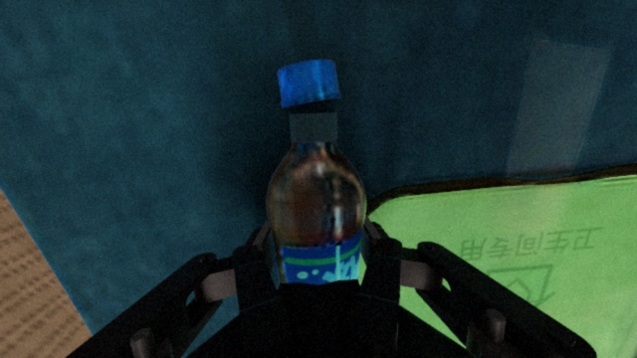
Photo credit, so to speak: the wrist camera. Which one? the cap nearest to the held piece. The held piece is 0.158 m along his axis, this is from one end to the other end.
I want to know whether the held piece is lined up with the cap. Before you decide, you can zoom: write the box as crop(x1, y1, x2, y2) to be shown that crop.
crop(200, 60, 410, 270)
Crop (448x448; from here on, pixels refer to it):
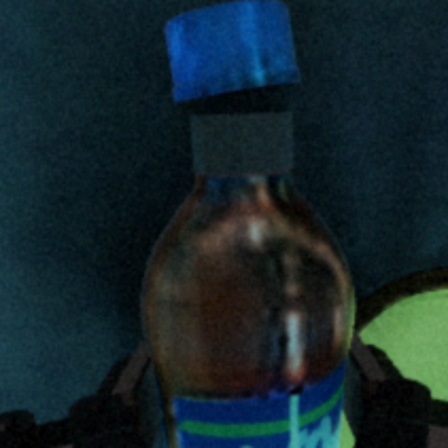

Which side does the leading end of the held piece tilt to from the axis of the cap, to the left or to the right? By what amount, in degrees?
Right, 7°

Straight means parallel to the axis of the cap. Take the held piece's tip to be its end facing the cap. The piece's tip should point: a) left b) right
a

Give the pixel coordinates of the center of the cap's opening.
(237,91)

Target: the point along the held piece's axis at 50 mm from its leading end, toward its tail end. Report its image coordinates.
(248,296)

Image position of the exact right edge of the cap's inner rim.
(292,82)

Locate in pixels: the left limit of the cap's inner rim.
(183,100)

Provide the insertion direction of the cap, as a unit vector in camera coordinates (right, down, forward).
[-0.16, -0.93, -0.32]

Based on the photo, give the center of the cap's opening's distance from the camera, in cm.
11.9 cm

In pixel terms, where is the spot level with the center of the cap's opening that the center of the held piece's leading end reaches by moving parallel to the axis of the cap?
(237,91)
